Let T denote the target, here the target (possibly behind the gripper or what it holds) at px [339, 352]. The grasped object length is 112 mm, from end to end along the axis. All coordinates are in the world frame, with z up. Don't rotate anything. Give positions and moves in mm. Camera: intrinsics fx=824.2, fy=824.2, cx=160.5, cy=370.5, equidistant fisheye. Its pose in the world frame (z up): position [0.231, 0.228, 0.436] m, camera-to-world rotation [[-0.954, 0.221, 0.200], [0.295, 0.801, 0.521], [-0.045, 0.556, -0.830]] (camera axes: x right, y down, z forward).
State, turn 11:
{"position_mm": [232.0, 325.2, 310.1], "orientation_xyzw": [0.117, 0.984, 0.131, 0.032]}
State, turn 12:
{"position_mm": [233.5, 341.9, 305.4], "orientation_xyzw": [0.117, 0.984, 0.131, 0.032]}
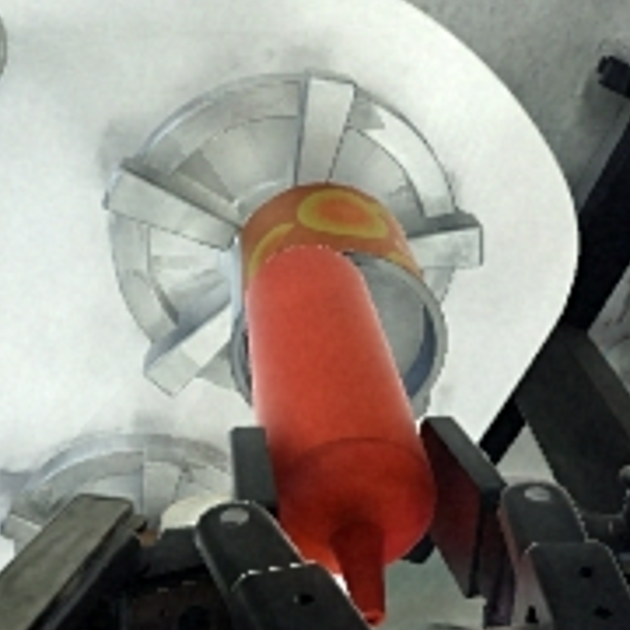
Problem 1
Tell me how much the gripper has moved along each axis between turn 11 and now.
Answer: [1.5, 16.7, -4.7]
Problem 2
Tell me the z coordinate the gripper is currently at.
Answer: 305.4 mm
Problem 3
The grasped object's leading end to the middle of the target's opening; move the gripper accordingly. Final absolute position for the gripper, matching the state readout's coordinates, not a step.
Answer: [227.5, 364.6, 301.7]
